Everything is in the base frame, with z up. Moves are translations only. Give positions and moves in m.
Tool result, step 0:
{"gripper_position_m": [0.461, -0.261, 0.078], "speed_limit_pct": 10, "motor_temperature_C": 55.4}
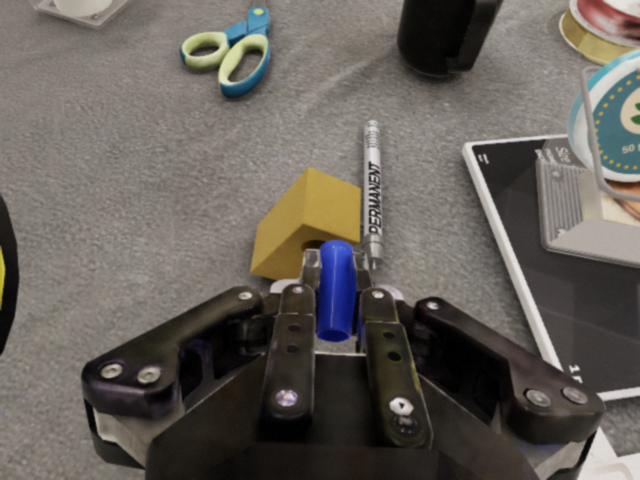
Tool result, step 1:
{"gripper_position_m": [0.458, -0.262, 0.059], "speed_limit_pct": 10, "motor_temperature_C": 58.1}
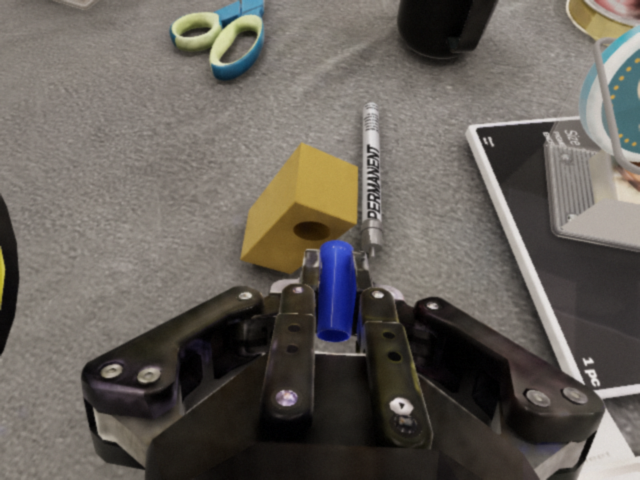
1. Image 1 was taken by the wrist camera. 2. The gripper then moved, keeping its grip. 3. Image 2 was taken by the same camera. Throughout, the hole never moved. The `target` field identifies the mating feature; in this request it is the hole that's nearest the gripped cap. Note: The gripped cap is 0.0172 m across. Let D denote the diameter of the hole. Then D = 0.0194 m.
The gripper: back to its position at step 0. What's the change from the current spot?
[0.003, 0.001, 0.019]
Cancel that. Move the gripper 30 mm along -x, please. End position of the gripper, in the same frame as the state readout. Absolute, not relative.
[0.428, -0.262, 0.059]
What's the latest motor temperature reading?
58.1 C
